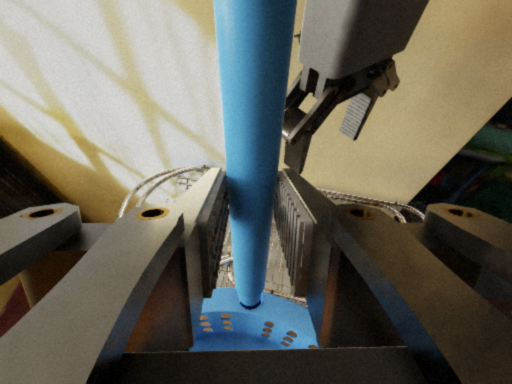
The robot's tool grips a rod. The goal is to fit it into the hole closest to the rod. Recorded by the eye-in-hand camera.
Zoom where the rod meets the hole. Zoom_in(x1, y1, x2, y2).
zoom_in(190, 250, 290, 350)
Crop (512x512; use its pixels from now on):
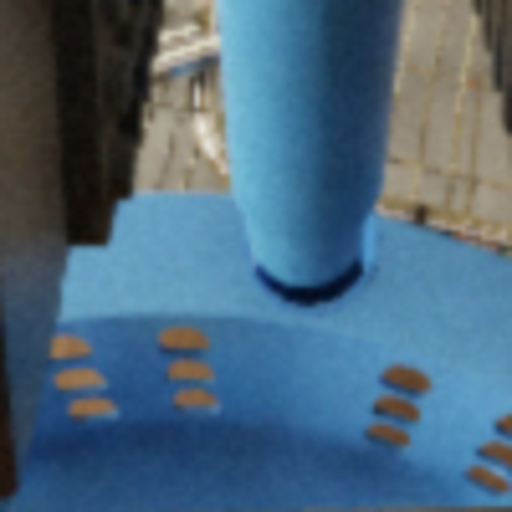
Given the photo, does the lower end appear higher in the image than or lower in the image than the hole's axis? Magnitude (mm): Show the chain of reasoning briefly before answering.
Lower end at (306, 228), hole at (311, 238)
Gap along the axis ≈ 16.2 mm
Pushed straight in, it lands at (306, 256)
Its miss has a component of 18.0 px toward the bottom of the picture
Scale that way ≈ 6.7 px/mm
Offset = 18.0 / 6.7 = 2.7 mm
So: lower, 2.7 mm
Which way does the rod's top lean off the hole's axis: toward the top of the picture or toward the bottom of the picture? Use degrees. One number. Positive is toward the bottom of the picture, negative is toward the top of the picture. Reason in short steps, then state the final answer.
Lower end at (306, 228)
50 mm back along its center line: (309, 43)
If it were straight, that would be at (307, 109)
The difference has a component of 67.6 px toward the top of the picture
At about 8.31 px/mm, that's 67.6 / 8.31 = 8.1 mm
Its top leans asin(8.1 / 50) = 9° that way, so its lower end points toward the bottom of the picture
So: -9
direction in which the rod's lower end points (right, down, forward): [-0.03, 0.73, 0.68]
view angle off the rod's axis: 24 degrees
